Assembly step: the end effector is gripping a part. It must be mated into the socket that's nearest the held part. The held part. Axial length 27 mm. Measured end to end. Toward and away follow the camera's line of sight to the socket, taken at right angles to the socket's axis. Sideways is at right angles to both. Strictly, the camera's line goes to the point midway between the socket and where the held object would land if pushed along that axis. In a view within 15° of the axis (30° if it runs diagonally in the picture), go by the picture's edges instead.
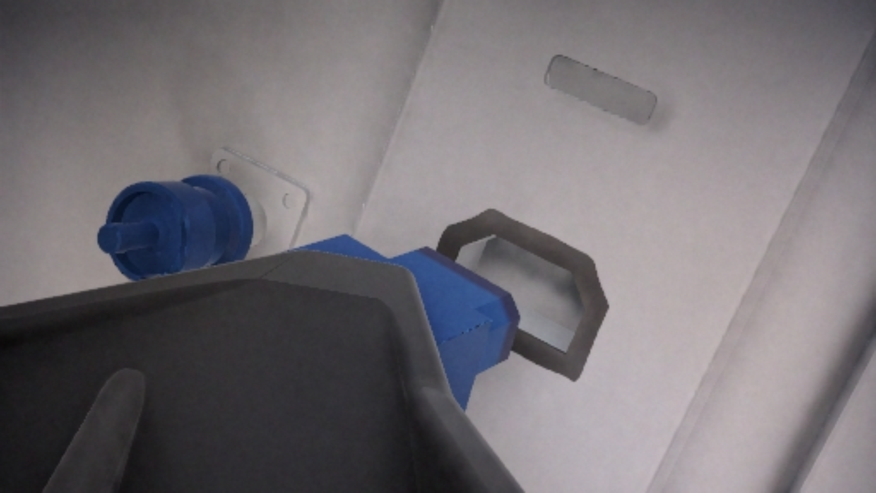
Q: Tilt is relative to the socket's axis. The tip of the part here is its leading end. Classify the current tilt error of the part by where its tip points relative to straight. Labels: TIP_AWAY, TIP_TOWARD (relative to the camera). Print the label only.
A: TIP_TOWARD

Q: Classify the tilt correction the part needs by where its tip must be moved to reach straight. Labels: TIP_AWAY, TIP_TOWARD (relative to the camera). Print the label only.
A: TIP_AWAY

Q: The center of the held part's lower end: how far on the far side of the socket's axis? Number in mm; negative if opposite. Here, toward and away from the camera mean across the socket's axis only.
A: +2

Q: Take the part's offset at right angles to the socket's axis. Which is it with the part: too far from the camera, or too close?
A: Too far from the camera, 2 mm.
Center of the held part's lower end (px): (460, 297)
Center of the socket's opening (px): (516, 287)
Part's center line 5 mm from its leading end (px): (433, 308)
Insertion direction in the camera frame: [0.37, -0.09, 0.93]
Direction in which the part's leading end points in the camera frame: [0.62, -0.21, 0.76]
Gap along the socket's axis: 13 mm
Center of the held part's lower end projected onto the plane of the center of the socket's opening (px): (495, 283)
